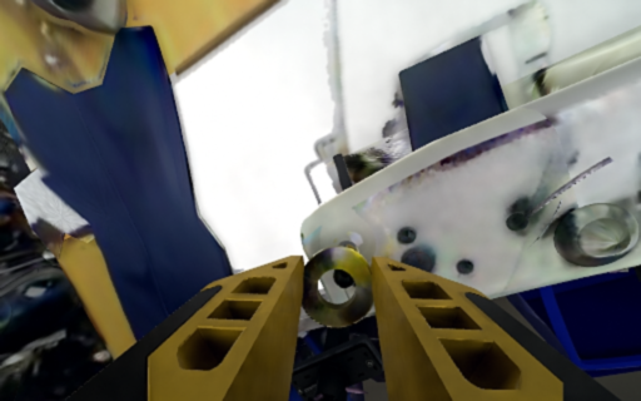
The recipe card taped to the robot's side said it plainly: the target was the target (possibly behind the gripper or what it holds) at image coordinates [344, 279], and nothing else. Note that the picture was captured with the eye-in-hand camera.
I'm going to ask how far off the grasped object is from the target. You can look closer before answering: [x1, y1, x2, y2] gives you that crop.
[270, 220, 400, 350]
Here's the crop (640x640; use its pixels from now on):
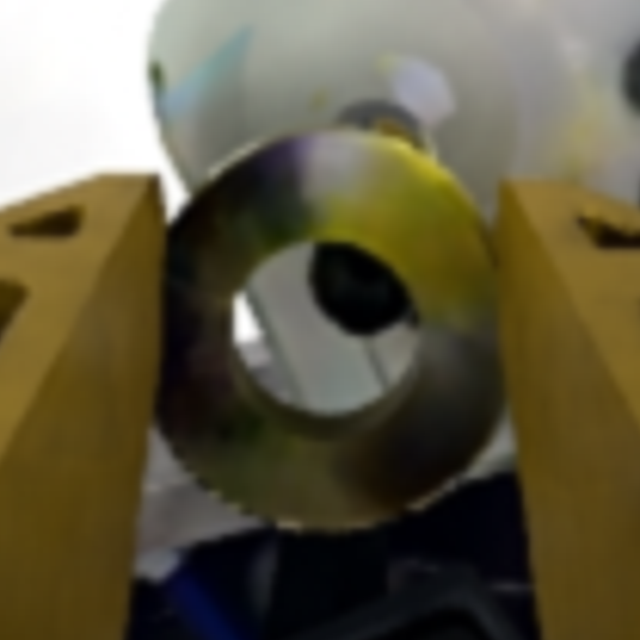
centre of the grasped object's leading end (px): (321, 315)
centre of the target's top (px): (362, 291)
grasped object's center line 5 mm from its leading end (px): (321, 337)
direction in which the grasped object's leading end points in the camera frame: [0.09, 0.01, 1.00]
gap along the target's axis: 4.7 mm
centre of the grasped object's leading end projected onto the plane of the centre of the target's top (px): (326, 287)
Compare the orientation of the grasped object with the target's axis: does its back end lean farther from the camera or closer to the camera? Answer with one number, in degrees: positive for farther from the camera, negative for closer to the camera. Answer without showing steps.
-11.8
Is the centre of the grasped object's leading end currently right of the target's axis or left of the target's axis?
left
